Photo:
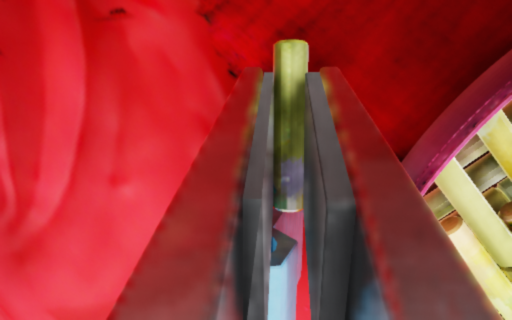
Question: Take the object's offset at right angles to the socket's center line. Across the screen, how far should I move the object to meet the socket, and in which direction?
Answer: 9 mm to the left

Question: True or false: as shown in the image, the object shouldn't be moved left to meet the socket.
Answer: False

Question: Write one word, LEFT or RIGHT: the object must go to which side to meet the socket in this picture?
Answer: LEFT

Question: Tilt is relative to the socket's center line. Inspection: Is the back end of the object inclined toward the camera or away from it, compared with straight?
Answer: The back end is inclined 9° away from the camera.

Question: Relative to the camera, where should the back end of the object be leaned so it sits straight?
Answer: Toward the camera

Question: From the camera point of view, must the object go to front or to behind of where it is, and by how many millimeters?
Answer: To front, 7 mm

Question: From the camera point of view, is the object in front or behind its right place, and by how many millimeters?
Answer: Behind, 7 mm

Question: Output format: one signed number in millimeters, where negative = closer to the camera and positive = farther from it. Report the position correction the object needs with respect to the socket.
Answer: -7
